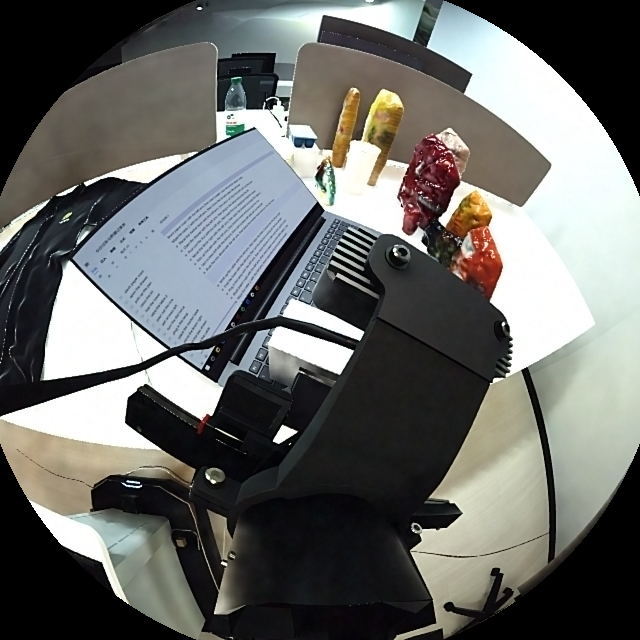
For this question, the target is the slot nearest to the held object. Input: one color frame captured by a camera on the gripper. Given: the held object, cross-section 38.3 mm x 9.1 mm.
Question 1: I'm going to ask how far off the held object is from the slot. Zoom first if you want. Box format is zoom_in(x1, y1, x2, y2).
zoom_in(270, 330, 370, 430)
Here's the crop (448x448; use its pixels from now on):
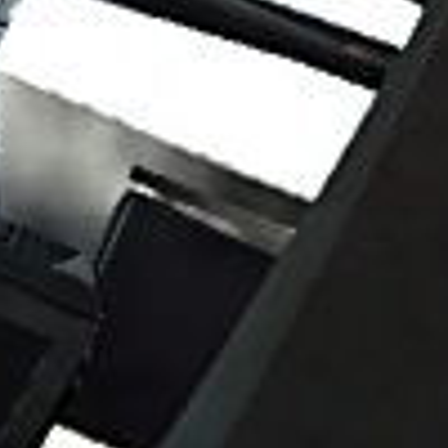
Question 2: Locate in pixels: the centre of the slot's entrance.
(233, 215)
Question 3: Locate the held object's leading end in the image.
(223, 240)
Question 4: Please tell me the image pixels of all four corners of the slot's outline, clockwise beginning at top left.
(133, 164), (343, 249), (328, 261), (127, 180)
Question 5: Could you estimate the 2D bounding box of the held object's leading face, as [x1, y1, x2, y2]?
[115, 183, 331, 291]
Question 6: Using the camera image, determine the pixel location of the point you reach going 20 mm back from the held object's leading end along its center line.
(184, 346)
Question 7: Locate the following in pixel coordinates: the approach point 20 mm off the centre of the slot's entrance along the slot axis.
(193, 319)
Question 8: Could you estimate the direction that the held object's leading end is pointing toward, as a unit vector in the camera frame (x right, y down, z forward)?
[0.31, -0.73, 0.61]
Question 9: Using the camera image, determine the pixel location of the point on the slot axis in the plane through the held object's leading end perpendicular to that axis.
(221, 247)
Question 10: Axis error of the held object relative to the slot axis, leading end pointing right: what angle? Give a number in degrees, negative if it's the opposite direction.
-0.7
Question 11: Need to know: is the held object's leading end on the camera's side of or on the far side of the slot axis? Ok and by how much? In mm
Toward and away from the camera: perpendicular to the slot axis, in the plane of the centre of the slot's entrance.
Can't tell exactly from this view: somewhere between 12.0 mm to the camera's side and 0.0 mm. A closer look or another angle would help.
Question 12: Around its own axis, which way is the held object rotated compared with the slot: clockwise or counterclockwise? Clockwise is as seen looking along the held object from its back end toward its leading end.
clockwise
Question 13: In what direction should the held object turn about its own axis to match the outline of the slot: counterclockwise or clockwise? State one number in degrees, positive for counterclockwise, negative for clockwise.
8.5
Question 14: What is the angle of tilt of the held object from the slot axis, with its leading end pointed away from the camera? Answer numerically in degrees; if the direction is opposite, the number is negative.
6.8
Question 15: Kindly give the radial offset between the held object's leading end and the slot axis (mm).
4.5
